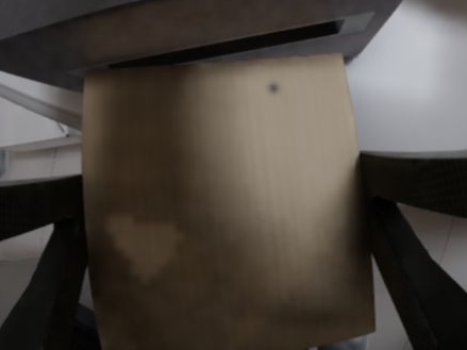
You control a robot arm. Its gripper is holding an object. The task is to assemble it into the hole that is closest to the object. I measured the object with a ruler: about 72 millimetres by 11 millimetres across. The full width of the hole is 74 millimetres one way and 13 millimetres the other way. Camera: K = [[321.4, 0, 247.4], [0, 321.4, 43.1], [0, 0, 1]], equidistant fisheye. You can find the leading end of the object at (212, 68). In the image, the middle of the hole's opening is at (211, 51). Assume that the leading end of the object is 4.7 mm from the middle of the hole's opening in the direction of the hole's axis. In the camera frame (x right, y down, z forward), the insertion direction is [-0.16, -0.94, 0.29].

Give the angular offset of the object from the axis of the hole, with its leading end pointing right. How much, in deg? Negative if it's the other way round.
4.1
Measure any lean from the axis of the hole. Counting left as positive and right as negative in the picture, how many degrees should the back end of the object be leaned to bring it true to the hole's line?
-4.1°
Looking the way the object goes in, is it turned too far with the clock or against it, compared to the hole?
With it
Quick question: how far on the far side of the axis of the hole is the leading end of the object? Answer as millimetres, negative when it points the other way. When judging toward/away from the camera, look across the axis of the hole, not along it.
1
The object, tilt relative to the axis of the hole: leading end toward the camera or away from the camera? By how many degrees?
away, 6.1°
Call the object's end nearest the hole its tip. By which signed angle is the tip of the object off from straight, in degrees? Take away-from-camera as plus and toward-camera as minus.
+6.1°
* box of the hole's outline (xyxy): [87, 18, 345, 76]
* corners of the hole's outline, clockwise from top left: (87, 68), (345, 18), (338, 33), (109, 76)
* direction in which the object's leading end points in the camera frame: [-0.09, -0.91, 0.40]
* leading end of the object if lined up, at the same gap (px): (213, 67)
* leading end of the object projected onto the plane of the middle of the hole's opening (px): (210, 52)
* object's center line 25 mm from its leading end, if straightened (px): (225, 158)
